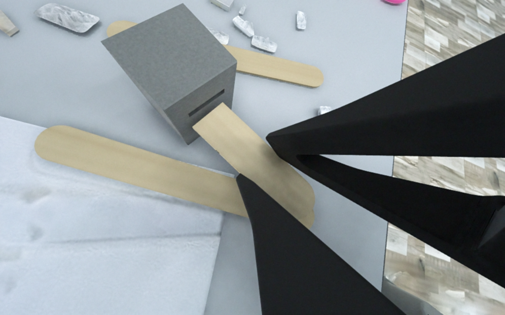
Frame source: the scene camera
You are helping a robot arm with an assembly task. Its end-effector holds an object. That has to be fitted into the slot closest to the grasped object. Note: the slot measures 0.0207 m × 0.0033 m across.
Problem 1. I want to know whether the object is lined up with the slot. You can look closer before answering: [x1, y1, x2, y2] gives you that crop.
[140, 50, 310, 220]
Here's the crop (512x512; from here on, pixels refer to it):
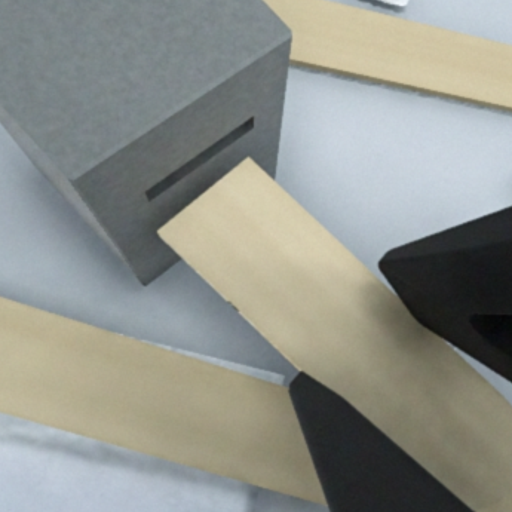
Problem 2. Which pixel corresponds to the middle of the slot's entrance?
(202, 158)
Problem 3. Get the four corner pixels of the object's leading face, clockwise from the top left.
(156, 231), (248, 156), (248, 162), (158, 235)
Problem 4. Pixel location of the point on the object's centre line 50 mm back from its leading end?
(438, 417)
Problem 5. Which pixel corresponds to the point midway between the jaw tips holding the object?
(361, 343)
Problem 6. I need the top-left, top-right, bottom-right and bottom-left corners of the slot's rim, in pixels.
(144, 191), (254, 115), (253, 128), (149, 202)
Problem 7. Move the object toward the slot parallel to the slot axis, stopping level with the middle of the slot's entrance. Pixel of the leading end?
(189, 178)
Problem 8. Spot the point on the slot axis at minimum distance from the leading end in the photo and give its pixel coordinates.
(218, 175)
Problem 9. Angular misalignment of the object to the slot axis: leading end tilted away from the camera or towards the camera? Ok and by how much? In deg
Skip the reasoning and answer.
away, 1 deg
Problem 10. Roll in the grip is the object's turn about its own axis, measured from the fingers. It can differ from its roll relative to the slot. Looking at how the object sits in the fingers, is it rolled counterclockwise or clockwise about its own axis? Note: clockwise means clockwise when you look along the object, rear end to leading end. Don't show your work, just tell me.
clockwise
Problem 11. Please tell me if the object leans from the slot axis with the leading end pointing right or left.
left
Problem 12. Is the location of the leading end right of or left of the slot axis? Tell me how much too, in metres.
left, 0.0036 m
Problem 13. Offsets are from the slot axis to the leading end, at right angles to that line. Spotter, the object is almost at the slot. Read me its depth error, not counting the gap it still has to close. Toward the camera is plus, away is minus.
-2.1 mm
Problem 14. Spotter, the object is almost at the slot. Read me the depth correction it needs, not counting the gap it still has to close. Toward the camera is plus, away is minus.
+2.1 mm
